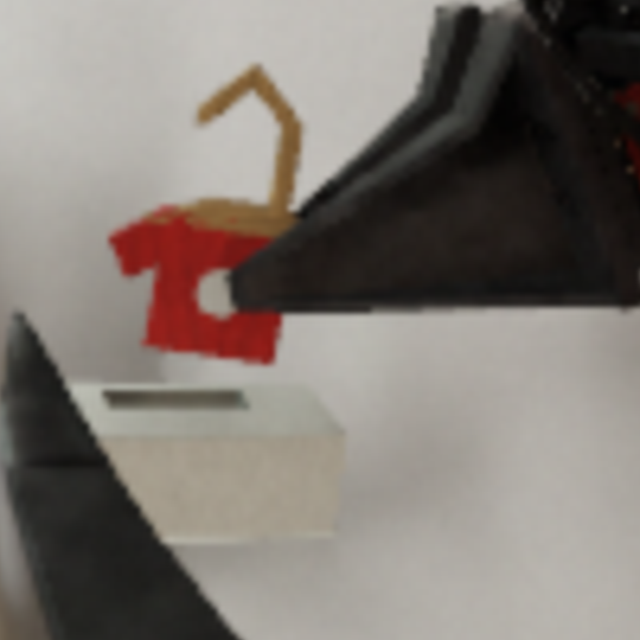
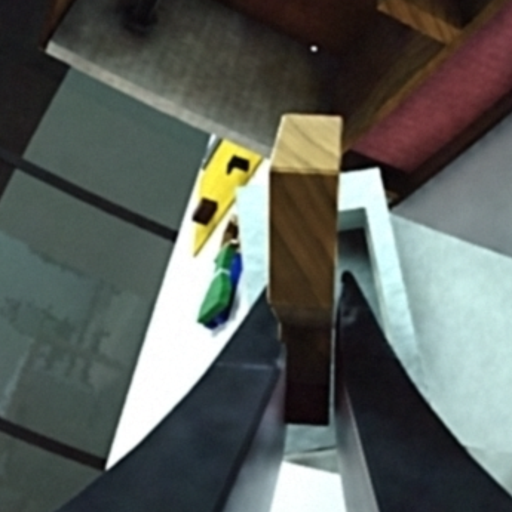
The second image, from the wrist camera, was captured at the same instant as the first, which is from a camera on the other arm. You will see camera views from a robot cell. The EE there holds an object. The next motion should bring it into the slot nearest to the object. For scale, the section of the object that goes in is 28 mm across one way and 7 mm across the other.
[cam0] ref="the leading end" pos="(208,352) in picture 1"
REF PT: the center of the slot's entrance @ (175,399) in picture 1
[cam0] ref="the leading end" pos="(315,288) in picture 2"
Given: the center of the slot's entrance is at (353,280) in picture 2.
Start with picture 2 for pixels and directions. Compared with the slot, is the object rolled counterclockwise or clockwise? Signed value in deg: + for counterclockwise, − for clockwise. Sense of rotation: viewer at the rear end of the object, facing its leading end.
-12

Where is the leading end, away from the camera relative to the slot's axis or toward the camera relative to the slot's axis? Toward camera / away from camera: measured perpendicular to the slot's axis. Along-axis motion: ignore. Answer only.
toward

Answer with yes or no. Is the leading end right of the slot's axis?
no

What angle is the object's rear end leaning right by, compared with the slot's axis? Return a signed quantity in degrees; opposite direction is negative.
1

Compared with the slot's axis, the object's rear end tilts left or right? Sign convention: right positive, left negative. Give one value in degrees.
1

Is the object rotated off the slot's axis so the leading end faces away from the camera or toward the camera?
away

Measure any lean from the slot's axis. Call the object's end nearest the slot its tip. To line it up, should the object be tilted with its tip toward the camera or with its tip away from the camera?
Tilt it 5° with its tip toward the camera.
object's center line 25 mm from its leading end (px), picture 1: (228,239)
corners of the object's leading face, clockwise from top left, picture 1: (144,337), (271,356), (273,366), (142,346)
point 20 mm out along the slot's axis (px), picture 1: (184,313)
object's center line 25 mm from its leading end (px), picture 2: (312,257)
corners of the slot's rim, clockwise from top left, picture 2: (314,213), (365,206), (395,350), (339,359)
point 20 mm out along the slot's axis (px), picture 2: (354,249)
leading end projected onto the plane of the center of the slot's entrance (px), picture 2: (317,306)
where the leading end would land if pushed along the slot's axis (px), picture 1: (201,411)
